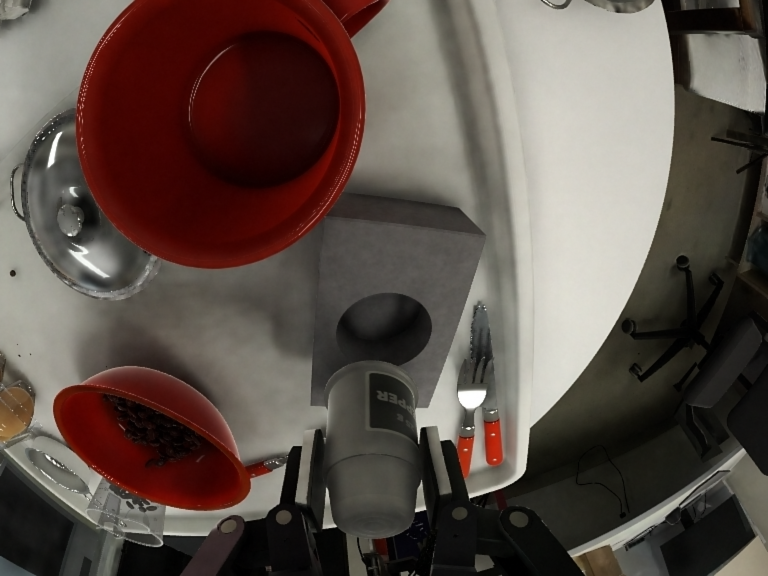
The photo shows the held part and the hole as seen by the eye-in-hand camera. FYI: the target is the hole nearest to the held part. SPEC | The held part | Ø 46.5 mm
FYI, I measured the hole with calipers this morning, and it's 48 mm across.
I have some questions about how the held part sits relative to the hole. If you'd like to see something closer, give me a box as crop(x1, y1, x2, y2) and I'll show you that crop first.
crop(240, 180, 600, 540)
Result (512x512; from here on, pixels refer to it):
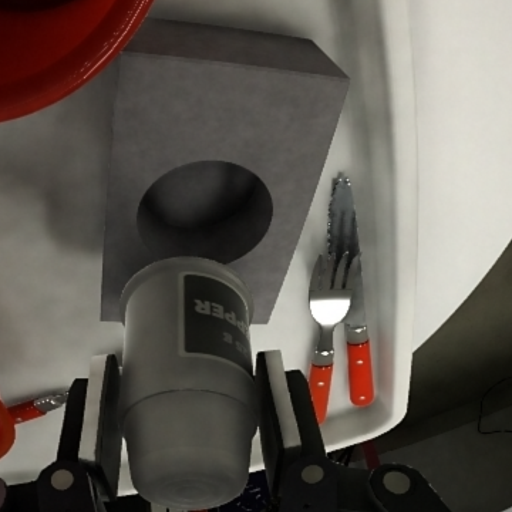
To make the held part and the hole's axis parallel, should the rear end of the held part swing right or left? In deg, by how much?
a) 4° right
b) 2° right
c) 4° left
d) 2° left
a
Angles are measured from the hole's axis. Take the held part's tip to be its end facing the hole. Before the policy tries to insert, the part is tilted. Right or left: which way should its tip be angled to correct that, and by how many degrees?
Left, 4 degrees
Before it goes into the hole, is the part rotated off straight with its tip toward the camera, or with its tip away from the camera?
It's rotated with its tip away from the camera.
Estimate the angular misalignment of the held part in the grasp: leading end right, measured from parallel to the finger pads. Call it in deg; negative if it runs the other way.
0
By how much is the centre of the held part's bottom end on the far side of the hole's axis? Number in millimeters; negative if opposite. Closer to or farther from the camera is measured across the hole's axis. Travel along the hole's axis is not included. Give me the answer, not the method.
22
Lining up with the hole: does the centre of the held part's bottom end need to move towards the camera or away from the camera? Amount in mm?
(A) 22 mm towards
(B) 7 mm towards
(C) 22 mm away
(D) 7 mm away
A
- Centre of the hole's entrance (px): (205, 219)
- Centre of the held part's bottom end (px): (186, 308)
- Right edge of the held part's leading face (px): (253, 300)
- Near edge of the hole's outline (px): (197, 161)
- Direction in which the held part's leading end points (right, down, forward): [-0.04, -0.41, 0.91]
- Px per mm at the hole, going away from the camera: 2.2
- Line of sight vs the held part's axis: 42°
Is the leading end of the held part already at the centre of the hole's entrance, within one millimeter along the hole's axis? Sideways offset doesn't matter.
No
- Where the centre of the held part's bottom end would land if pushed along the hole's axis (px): (181, 269)
